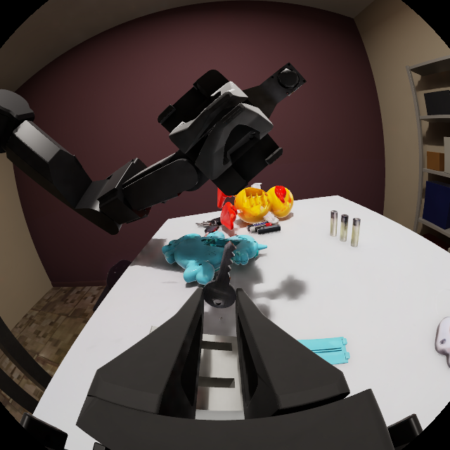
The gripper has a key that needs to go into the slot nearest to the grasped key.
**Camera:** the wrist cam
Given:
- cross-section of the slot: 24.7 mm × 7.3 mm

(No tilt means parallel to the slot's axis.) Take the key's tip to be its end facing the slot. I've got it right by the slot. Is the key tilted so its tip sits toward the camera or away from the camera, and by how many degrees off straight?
Tip toward the camera, 4°
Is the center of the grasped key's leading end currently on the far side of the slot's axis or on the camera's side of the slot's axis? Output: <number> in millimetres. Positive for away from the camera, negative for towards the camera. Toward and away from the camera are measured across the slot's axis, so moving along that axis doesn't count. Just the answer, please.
1
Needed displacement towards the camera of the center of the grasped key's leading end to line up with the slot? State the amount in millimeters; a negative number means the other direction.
1
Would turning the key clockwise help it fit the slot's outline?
No.
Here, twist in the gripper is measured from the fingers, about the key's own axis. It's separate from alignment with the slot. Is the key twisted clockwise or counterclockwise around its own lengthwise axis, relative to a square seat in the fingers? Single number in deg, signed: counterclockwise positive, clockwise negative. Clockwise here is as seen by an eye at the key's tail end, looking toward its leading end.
-9
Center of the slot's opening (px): [215, 345]
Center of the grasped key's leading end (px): [216, 306]
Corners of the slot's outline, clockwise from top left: [198, 340], [231, 342], [232, 350], [197, 348]
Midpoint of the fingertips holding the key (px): [219, 296]
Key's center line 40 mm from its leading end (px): [229, 245]
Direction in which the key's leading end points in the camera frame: [-0.19, 0.94, 0.29]
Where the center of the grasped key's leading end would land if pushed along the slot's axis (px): [208, 343]
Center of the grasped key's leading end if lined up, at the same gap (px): [224, 309]
